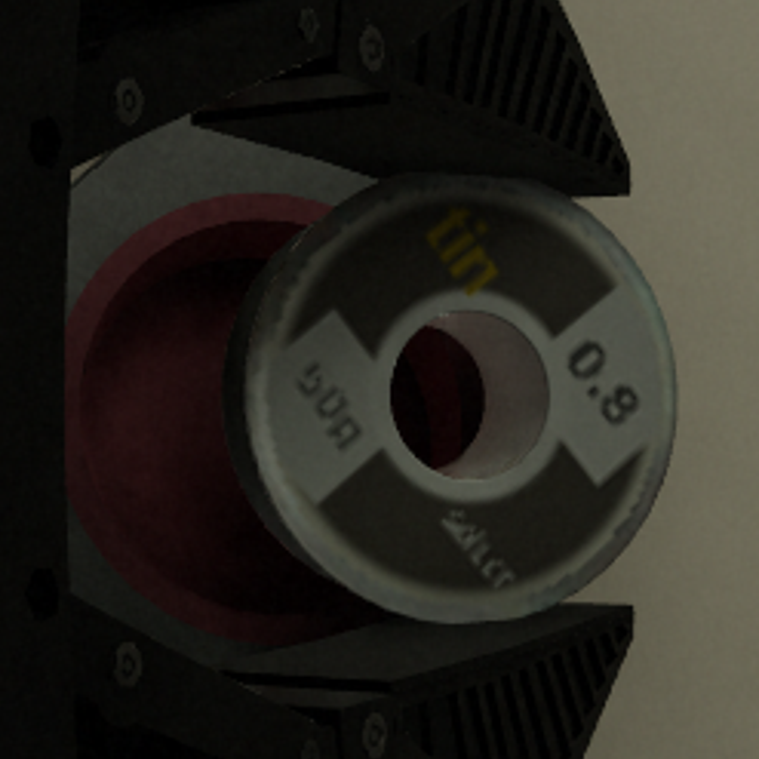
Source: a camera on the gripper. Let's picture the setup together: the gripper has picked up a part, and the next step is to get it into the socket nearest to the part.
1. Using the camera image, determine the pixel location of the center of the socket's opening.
[274, 412]

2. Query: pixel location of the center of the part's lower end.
[415, 398]

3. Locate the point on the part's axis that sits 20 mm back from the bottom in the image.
[450, 399]

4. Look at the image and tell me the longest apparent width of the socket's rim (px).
401 px

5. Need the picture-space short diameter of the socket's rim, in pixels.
373 px

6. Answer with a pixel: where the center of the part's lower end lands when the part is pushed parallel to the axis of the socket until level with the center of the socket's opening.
[398, 414]

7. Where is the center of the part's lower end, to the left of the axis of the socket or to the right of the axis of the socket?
right

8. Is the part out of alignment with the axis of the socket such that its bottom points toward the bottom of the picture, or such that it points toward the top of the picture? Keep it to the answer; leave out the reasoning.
up

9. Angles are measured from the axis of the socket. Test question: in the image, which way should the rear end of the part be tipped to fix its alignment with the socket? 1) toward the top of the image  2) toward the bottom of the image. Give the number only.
1
